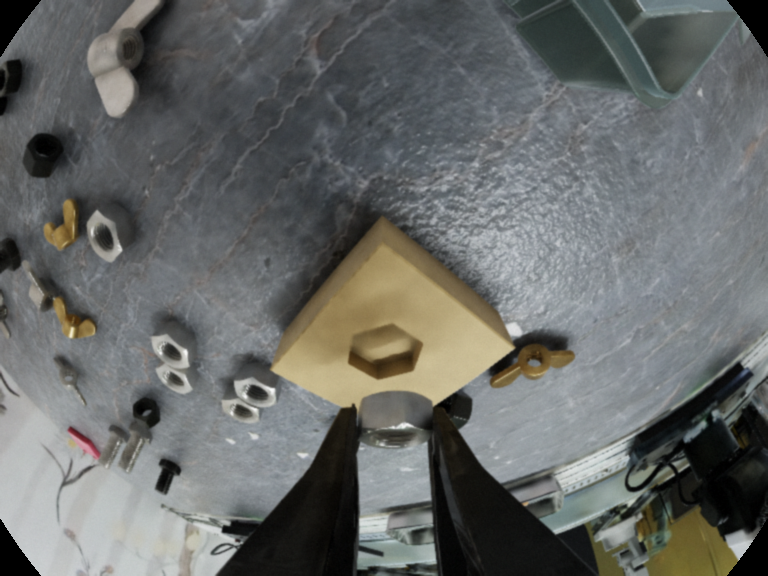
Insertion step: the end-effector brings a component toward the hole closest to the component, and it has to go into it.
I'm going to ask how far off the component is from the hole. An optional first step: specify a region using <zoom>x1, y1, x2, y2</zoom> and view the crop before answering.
<zoom>310, 300, 520, 510</zoom>
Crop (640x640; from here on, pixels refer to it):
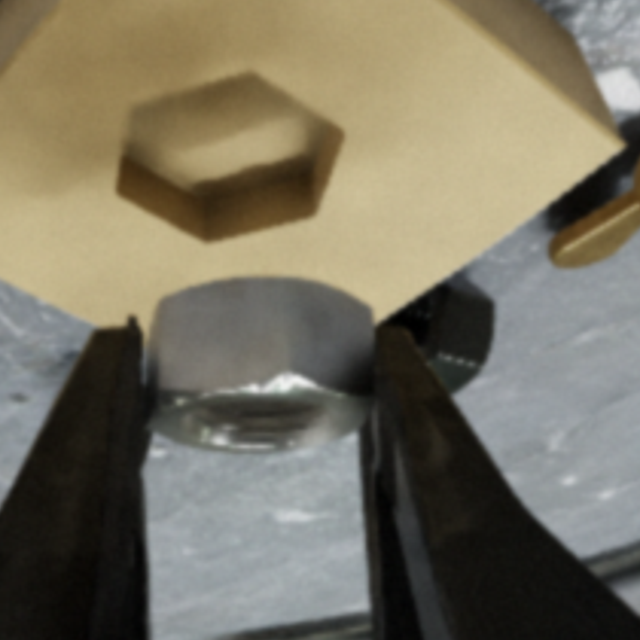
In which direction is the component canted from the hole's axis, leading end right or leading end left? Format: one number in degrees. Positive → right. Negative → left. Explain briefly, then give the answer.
Leading end at (255, 318)
10 mm back along its center line: (259, 400)
If it were straight, that would be at (258, 392)
The difference has a component of 0.7 px right
At about 9.35 px/mm, that's 0.7 / 9.35 = 0.1 mm
Its back end leans asin(0.1 / 10) = 1° that way, so its leading end points left
=> -1
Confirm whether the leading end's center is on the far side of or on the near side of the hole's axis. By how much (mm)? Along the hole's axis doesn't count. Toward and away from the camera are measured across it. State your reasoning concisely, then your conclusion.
Leading end at (255, 318), hole at (227, 164)
Gap along the axis ≈ 19.6 mm
Pushed straight in, it lands at (251, 195)
Its miss has a component of 31.6 px to the far side
Scale that way ≈ 5.52 px/mm
Offset = 31.6 / 5.52 = 5.7 mm
=> Far side, 5.7 mm
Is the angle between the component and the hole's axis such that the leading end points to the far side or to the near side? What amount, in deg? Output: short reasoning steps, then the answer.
If it were straight, the component would be seen about 54° from end-on
It's seen about 66° from end-on
Its back end leans 66 - 54 = 12° to the far side, so its leading end points to the near side
=> Near side, 12°
